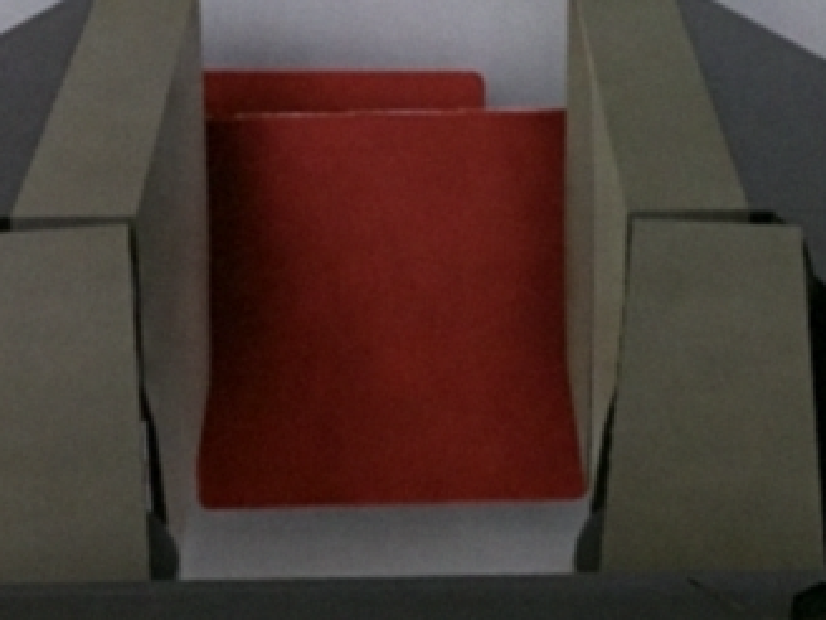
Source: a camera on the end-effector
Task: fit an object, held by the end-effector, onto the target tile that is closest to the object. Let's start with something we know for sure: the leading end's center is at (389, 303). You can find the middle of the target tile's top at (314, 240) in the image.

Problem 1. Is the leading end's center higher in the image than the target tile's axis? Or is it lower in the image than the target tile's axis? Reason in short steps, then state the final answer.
Leading end at (389, 303), target tile at (314, 240)
Gap along the axis ≈ 17.7 mm
Pushed straight on, it lands at (389, 307)
Its miss has a component of 66.9 px toward the bottom of the picture
Scale that way ≈ 13.48 px/mm
Offset = 66.9 / 13.48 = 5.0 mm
Answer: lower
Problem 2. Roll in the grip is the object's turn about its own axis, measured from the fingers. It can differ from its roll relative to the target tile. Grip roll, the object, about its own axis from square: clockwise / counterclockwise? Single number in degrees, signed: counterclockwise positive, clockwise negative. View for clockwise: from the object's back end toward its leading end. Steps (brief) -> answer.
Across its leading end, its midline runs from (197, 308) to (580, 299)
Square in the fingers, that would run from (197, 306) to (580, 301)
So it's rolled about 1° counterclockwise
Answer: 1
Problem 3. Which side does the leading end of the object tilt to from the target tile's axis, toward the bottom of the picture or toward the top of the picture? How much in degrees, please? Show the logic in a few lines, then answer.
Leading end at (389, 303)
10 mm back along its center line: (388, 321)
If it were straight, that would be at (390, 301)
The difference has a component of 19.2 px toward the bottom of the picture
At about 16.14 px/mm, that's 19.2 / 16.14 = 1.2 mm
Its back end leans asin(1.2 / 10) = 7° that way, so its leading end points toward the top of the picture
Answer: 7 degrees up
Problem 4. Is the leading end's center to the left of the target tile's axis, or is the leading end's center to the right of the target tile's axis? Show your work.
Leading end at (389, 303), target tile at (314, 240)
Gap along the axis ≈ 17.7 mm
Pushed straight on, it lands at (389, 307)
Its miss has a component of 75.5 px right
Scale that way ≈ 13.34 px/mm
Offset = 75.5 / 13.34 = 5.7 mm
Answer: right
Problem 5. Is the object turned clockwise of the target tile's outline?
No.
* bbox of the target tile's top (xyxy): [136, 67, 486, 416]
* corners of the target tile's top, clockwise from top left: (145, 67), (486, 69), (486, 416), (136, 416)
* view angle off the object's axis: 6 degrees
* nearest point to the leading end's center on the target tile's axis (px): (306, 229)
